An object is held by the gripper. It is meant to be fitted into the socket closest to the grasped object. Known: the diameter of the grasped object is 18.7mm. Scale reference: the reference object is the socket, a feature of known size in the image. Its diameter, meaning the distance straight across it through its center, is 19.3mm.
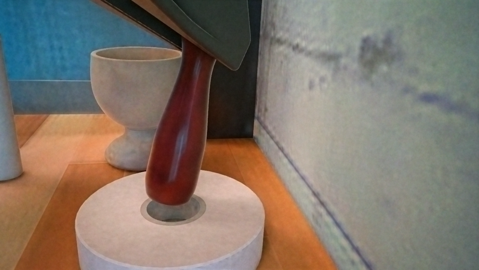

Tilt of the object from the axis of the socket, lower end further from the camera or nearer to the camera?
Nearer
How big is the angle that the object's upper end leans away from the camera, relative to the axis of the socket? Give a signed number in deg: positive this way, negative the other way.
9
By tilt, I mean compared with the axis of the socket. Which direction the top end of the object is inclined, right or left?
It is inclined to the right.
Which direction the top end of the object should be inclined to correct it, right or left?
It should be inclined to the left.
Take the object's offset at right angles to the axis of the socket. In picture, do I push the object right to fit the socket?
Yes
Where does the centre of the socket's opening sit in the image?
(173, 207)
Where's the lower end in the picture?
(167, 197)
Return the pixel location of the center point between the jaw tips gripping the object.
(224, 50)
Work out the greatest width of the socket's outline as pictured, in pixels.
54 px
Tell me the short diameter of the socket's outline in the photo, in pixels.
28 px
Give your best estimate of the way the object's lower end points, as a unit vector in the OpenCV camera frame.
[-0.24, 0.96, 0.15]
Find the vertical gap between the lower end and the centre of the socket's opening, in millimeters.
3.9 mm
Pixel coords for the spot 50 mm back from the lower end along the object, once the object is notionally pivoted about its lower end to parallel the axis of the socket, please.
(164, 58)
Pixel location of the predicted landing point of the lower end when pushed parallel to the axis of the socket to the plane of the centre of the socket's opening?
(167, 206)
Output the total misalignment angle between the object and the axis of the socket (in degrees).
16 deg
